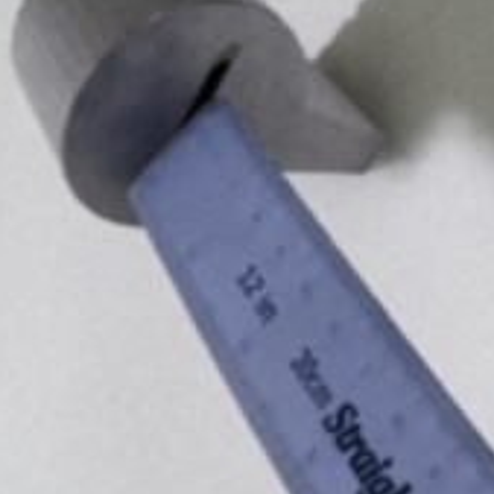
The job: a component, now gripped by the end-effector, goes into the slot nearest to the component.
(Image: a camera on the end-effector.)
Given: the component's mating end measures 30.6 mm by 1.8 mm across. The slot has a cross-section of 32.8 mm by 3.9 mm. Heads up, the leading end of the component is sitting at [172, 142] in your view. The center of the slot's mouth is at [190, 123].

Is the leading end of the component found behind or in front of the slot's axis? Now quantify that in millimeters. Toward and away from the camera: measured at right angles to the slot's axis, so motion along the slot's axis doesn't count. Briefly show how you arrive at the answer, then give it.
Leading end at [172, 142], slot at [190, 123]
Gap along the axis ≈ 1.0 mm
Pushed straight in, it lands at [170, 139]
Its miss has a component of 1.1 px away from the viewer
Scale that way ≈ 3.31 px/mm
Offset = 1.1 / 3.31 = 0.3 mm
Final answer: 0.3 mm behind

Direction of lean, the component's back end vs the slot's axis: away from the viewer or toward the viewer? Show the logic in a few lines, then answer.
If it were straight, the component would be seen about 44° from end-on
It's seen about 39° from end-on
Its back end leans 44 - 39 = 5° toward the viewer, so its leading end points away from the viewer
Final answer: Toward

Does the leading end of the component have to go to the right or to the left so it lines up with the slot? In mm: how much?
5.7 mm right

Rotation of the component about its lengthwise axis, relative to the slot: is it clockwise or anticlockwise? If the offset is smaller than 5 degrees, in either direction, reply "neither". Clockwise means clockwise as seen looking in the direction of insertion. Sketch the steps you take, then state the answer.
Across its leading end, its midline runs from [128, 190] to [218, 93]
Matched to the slot, that would run from [146, 196] to [200, 85]
So it's rolled about 20° clockwise
Final answer: Clockwise

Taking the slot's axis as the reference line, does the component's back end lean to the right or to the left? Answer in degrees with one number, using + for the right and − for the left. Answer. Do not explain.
-2

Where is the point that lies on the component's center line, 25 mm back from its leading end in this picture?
[213, 210]

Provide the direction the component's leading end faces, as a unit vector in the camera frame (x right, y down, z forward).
[-0.52, -0.62, 0.59]
